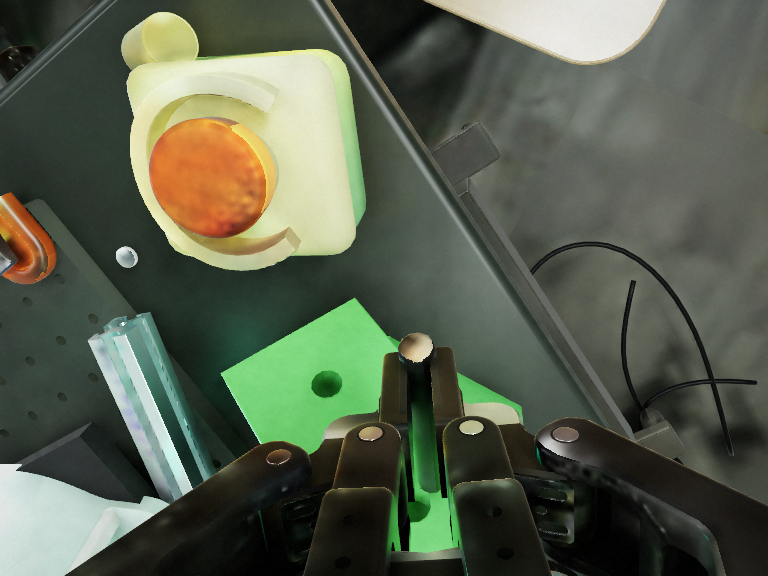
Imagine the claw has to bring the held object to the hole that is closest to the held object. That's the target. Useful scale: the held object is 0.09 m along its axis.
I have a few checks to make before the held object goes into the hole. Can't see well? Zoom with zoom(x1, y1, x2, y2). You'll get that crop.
zoom(380, 450, 490, 560)
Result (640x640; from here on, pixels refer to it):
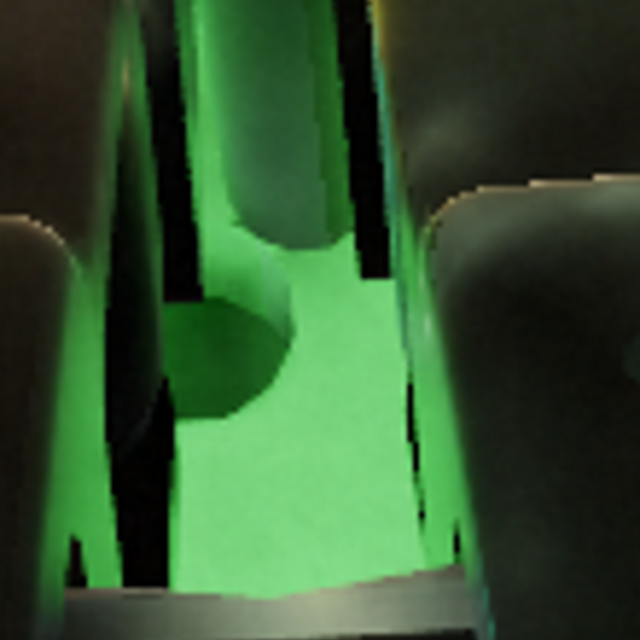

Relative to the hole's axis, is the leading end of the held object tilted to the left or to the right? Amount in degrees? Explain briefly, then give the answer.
Leading end at (300, 187)
20 mm back along its center line: (284, 53)
If it were straight, that would be at (287, 48)
The difference has a component of 3.6 px to the left
At about 17.19 px/mm, that's 3.6 / 17.19 = 0.2 mm
Its back end leans asin(0.2 / 20) = 1° that way, so its leading end points to the right
So: right, 1°

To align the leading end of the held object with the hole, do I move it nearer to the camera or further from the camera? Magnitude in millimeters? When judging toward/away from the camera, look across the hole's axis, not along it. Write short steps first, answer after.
Leading end at (300, 187), hole at (188, 316)
Gap along the axis ≈ 5.6 mm
Pushed straight in, it lands at (304, 223)
Its miss has a component of 77.9 px further from the camera
Scale that way ≈ 15.5 px/mm
Offset = 77.9 / 15.5 = 5.0 mm
So: nearer, 5.0 mm

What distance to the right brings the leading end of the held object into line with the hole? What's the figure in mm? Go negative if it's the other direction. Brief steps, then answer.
Leading end at (300, 187), hole at (188, 316)
Gap along the axis ≈ 5.6 mm
Pushed straight in, it lands at (304, 223)
Its miss has a component of 127.3 px to the right
Scale that way ≈ 15.87 px/mm
Offset = 127.3 / 15.87 = 8.0 mm
So: -8.0

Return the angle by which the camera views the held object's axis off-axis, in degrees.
22°

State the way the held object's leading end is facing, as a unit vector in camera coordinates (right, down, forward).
[0.11, 0.62, 0.77]

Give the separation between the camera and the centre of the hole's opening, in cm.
24.7 cm

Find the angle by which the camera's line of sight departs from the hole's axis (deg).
21°
